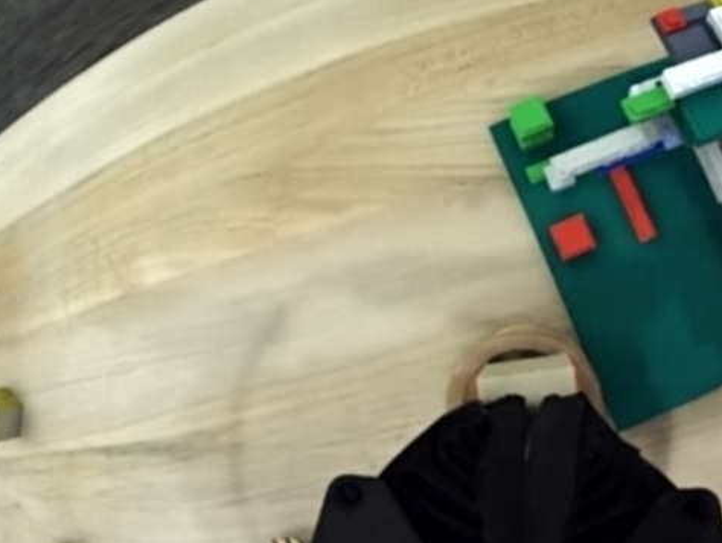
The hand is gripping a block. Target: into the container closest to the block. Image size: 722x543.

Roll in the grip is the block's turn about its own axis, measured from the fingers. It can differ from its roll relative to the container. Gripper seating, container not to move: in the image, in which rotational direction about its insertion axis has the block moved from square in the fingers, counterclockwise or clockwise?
Counterclockwise
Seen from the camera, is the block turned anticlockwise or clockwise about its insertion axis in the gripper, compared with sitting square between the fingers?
Anticlockwise
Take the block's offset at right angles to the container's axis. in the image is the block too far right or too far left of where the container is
too far right
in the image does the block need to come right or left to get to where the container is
left
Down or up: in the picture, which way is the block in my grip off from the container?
up
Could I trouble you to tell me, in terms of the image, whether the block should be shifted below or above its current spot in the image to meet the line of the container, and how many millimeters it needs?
Below, 6 mm
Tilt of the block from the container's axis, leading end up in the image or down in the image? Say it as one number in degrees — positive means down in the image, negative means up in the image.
-2
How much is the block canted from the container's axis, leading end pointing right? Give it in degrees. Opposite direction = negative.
-2
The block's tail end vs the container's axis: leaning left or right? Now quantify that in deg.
right, 2°
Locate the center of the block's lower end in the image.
(531, 399)
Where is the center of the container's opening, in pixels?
(523, 410)
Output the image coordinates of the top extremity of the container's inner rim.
(523, 349)
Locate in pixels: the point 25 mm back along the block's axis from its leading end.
(531, 417)
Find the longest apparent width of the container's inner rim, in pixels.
121 px
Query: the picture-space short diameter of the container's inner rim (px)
117 px
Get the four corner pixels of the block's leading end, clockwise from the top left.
(482, 364), (569, 352), (579, 433), (495, 444)
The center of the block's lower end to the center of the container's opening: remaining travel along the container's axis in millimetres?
Hard to tell from nearly end-on: probably 0 to 15 mm. A side view would settle it.
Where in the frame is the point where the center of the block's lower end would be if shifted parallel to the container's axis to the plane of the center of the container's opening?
(532, 395)
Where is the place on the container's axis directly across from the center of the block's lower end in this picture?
(521, 415)
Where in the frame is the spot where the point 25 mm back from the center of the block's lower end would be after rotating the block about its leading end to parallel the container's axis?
(528, 415)
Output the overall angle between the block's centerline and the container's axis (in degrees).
3°
